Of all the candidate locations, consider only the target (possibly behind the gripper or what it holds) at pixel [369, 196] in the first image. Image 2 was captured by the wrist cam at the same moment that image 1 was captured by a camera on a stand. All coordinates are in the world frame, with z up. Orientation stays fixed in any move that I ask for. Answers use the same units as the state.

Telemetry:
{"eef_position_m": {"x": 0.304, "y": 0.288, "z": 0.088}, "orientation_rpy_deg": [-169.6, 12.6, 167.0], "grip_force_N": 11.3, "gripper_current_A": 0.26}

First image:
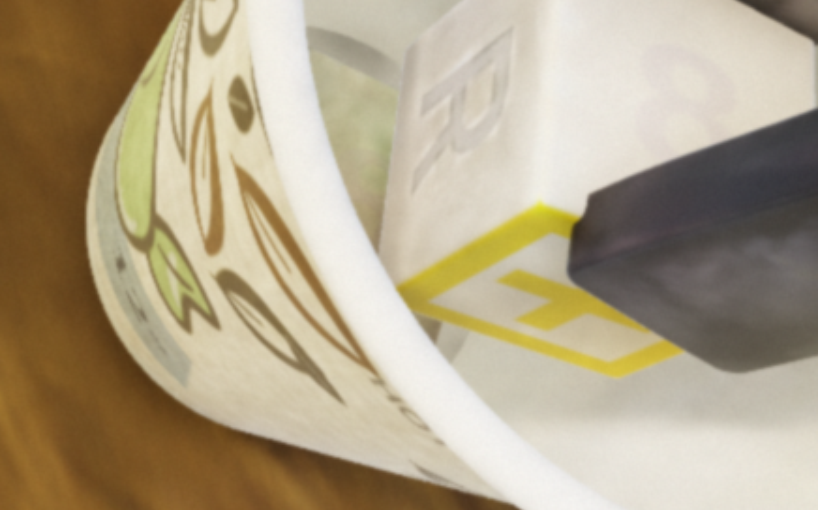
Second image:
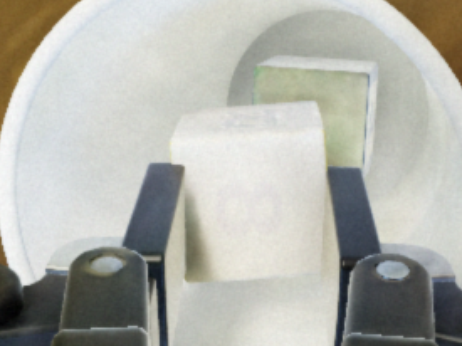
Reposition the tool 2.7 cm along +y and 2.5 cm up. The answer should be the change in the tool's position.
{"x": 0.000, "y": 0.027, "z": 0.025}
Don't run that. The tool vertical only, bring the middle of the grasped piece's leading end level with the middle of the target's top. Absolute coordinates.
{"x": 0.304, "y": 0.288, "z": 0.056}
